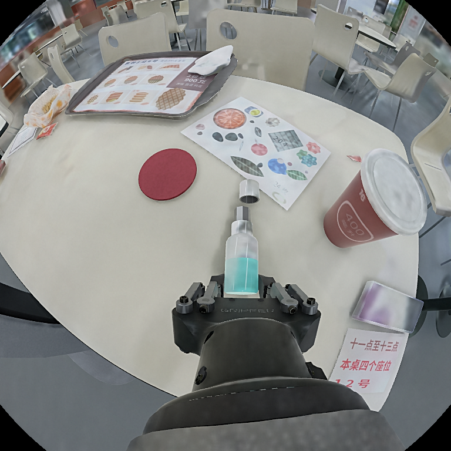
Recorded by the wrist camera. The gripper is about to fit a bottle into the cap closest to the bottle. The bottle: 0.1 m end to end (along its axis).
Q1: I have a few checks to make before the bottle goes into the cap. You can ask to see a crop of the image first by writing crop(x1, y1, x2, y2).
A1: crop(190, 170, 290, 270)
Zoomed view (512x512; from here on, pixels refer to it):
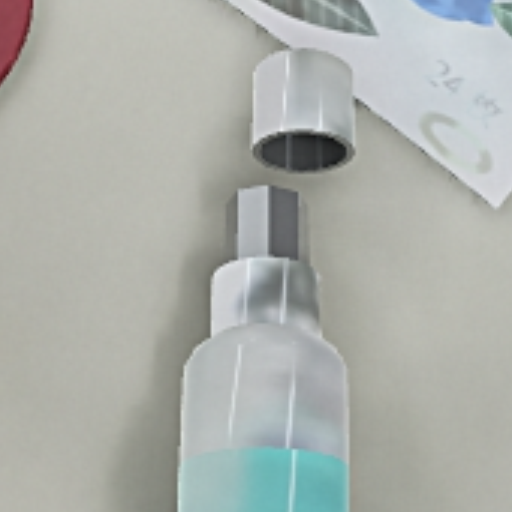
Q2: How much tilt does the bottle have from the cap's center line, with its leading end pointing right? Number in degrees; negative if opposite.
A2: -1
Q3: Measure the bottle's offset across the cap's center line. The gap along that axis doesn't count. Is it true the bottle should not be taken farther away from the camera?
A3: Yes
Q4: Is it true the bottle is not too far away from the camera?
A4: No
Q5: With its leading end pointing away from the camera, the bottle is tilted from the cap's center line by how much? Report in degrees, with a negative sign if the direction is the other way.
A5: 7
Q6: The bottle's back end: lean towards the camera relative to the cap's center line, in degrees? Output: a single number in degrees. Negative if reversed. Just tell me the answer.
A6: 7
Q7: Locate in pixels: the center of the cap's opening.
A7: (303, 152)
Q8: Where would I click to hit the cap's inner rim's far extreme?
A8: (302, 170)
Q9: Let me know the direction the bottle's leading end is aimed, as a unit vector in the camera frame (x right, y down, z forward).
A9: [0.04, -0.91, 0.41]
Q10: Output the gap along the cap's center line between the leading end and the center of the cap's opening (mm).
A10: 13.1
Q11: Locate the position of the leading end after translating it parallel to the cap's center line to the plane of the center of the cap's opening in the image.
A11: (267, 156)
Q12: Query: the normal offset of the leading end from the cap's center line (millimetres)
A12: 9.1
